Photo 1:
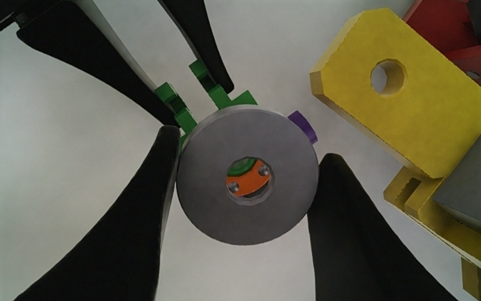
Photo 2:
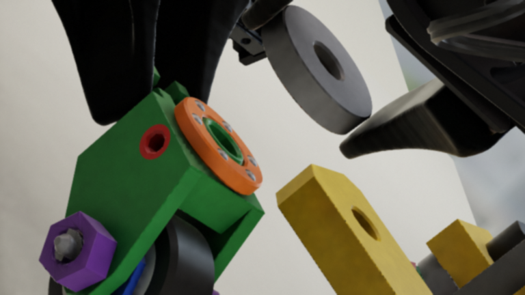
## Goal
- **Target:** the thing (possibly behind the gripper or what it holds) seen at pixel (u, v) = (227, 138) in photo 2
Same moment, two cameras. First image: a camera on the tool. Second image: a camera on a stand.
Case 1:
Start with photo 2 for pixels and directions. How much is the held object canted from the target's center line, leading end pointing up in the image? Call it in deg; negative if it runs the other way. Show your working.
Leading end at (305, 78)
10 mm back along its center line: (328, 61)
If it were straight, that would be at (327, 59)
The difference has a component of 1.9 px down in the image
At about 2.96 px/mm, that's 1.9 / 2.96 = 0.6 mm
Its back end leans asin(0.6 / 10) = 3° that way, so its leading end points up in the image
Answer: 3
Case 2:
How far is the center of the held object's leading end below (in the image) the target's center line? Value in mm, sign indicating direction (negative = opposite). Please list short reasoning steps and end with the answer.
Leading end at (305, 78), target at (227, 138)
Gap along the axis ≈ 34.7 mm
Pushed straight on, it lands at (229, 143)
Its miss has a component of 4.8 px down in the image
Scale that way ≈ 2.91 px/mm
Offset = 4.8 / 2.91 = 1.6 mm
Answer: 1.6
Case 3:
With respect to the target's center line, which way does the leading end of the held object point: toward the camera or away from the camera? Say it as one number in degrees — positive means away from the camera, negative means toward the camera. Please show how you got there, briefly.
If it were straight, the held object would be seen about 79° from end-on
It's seen about 71° from end-on
Its back end leans 79 - 71 = 8° toward the camera, so its leading end points away from the camera
Answer: 8
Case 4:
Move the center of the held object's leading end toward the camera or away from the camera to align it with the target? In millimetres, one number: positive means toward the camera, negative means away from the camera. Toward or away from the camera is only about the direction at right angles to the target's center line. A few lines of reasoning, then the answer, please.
Leading end at (305, 78), target at (227, 138)
Gap along the axis ≈ 34.7 mm
Pushed straight on, it lands at (229, 143)
Its miss has a component of 0.9 px toward the camera
Scale that way ≈ 0.68 px/mm
Offset = 0.9 / 0.68 = 1.3 mm
Answer: -1.3
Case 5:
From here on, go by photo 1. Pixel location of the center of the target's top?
(234, 153)
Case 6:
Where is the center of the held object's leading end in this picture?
(245, 171)
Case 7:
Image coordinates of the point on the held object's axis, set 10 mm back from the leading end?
(249, 181)
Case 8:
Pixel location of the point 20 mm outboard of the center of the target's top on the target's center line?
(238, 159)
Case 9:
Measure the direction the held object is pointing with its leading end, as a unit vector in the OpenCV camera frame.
[-0.12, -0.27, 0.96]
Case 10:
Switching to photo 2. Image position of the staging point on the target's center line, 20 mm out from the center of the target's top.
(270, 101)
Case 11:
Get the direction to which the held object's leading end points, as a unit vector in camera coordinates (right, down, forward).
[-0.75, 0.55, 0.35]
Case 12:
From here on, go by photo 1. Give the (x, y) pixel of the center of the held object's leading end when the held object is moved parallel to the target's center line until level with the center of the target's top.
(237, 157)
